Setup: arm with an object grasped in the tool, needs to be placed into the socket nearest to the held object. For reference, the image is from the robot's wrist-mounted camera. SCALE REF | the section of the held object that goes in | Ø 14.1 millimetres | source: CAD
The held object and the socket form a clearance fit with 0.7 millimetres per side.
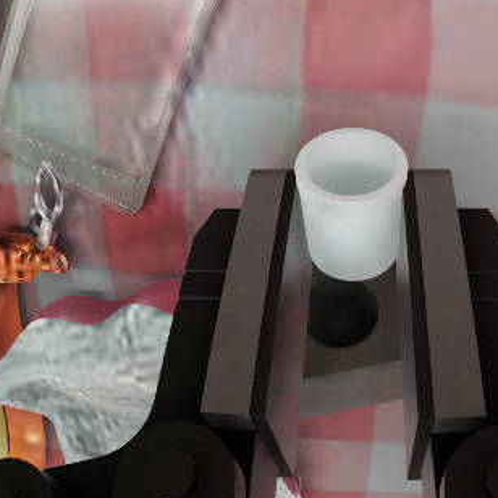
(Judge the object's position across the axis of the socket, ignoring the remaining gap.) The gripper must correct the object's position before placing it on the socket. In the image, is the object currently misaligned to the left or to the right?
To the right
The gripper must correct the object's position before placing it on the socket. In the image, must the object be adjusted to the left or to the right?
To the left
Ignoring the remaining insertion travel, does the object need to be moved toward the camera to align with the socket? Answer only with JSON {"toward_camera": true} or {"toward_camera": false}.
{"toward_camera": false}
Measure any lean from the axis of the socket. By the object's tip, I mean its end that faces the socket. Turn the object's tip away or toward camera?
away
